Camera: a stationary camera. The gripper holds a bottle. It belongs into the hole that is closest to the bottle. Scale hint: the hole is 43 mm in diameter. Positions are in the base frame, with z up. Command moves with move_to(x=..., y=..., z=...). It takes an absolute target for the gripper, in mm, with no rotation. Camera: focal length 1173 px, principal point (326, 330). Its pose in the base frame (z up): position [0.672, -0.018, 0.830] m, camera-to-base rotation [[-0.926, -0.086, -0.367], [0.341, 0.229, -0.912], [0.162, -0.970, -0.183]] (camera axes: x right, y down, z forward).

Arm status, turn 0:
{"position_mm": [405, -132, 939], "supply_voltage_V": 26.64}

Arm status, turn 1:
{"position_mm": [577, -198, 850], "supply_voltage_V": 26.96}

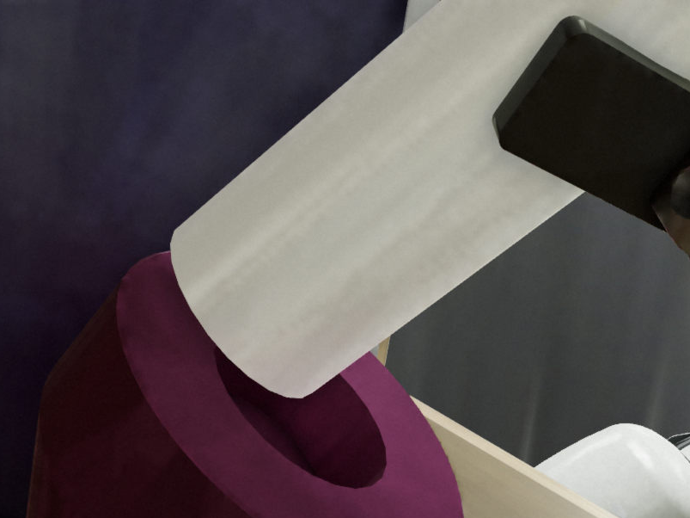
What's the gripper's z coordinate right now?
850
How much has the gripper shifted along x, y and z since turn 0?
[172, -66, -89]
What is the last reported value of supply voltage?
26.96 V
